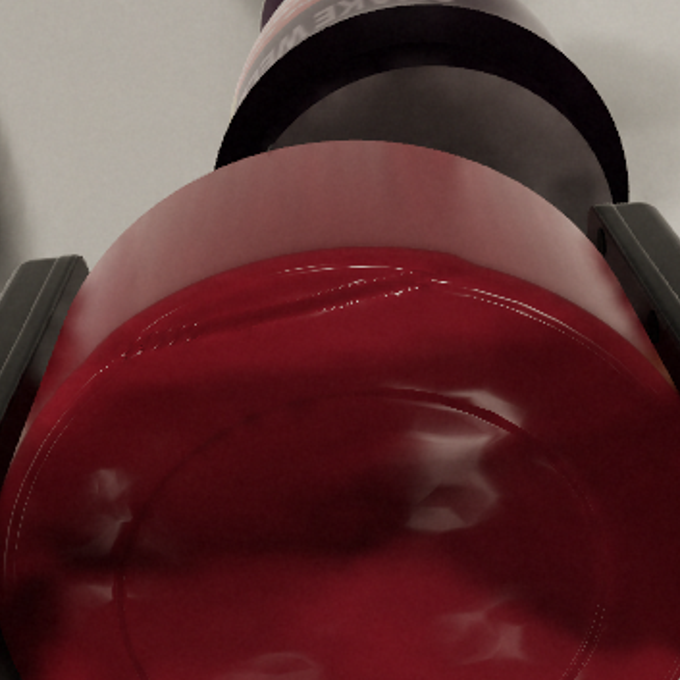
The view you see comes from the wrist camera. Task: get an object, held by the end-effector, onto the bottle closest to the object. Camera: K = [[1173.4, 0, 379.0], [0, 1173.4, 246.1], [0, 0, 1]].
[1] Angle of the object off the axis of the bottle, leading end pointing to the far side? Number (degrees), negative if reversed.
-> -1
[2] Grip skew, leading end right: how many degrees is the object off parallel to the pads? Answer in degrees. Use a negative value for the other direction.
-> 0
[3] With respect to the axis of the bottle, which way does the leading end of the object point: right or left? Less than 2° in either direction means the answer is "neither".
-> neither
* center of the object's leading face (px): (352, 421)
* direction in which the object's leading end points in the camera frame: [-0.06, -0.40, 0.91]
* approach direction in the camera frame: [-0.04, -0.39, 0.92]
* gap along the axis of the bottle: 35 mm
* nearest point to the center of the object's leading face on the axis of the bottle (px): (461, 416)
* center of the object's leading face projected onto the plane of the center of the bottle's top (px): (346, 254)
